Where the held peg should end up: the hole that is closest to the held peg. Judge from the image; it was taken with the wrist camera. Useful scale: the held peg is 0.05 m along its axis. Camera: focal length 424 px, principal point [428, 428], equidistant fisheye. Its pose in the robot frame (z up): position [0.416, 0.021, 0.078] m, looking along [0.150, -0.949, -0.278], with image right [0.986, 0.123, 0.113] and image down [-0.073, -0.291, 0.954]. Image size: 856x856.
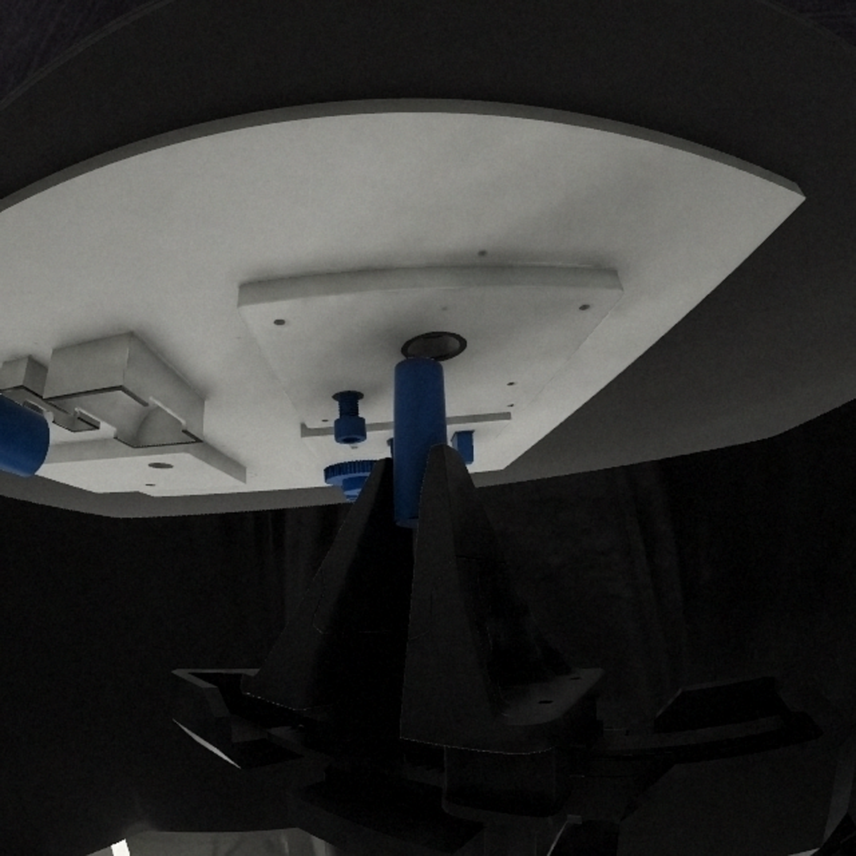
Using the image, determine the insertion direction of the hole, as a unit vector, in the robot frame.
[0.00, 0.00, -1.00]
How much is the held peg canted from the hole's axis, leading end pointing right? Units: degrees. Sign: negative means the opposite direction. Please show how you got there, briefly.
Leading end at [418, 369]
30 mm back along its center line: [420, 456]
If it were straight, that would be at [429, 459]
The difference has a component of 8.2 px left
At about 3.36 px/mm, that's 8.2 / 3.36 = 2.4 mm
Its back end leans asin(2.4 / 30) = 5° that way, so its leading end points right
=> 5
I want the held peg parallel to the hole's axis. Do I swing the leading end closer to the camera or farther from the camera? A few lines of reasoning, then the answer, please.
Leading end at [418, 369]
30 mm back along its center line: [420, 456]
If it were straight, that would be at [429, 459]
The difference has a component of 2.9 px closer to the camera
At about 0.71 px/mm, that's 2.9 / 0.71 = 4.1 mm
Its back end leans asin(4.1 / 30) = 8° that way, so its leading end points farther from the camera
=> closer
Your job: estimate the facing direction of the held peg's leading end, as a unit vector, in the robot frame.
[0.10, -0.12, -0.99]
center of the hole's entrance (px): [433, 348]
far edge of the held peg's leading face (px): [420, 381]
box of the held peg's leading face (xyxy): [394, 355, 443, 381]
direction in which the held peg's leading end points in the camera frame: [-0.02, -0.92, 0.40]
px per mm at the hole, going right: 3.0
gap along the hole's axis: 7.1 mm
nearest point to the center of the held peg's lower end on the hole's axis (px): [436, 367]
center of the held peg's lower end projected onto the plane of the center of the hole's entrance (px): [416, 349]
